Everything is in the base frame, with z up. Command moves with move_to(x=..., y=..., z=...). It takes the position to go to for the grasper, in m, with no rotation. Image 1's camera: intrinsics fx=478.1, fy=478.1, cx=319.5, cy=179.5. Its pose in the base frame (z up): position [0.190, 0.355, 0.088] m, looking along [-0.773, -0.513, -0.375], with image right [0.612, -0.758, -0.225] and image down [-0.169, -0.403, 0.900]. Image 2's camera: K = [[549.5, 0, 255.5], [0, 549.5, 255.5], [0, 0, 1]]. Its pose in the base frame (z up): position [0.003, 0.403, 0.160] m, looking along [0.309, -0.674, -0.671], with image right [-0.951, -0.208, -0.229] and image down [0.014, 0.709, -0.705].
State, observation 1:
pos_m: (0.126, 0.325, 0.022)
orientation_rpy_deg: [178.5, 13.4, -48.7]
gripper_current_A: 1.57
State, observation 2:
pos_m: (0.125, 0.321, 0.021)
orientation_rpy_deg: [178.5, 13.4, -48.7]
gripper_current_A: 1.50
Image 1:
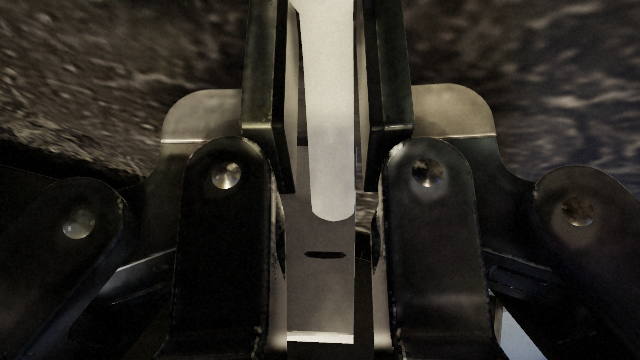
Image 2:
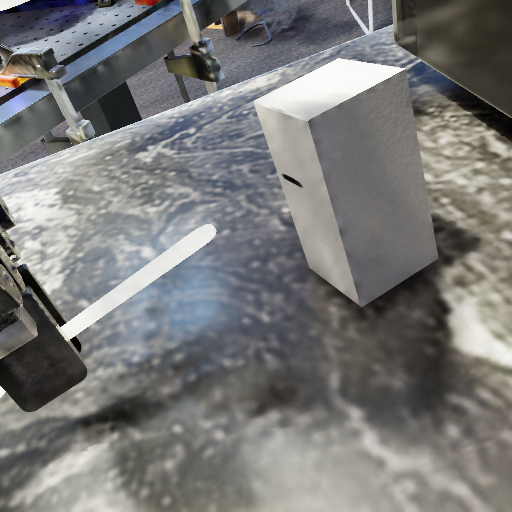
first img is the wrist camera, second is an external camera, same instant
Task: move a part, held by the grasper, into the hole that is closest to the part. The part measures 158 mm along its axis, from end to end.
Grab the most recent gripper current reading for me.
1.50 A
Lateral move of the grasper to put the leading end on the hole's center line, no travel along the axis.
move_to(x=0.123, y=0.324, z=0.025)
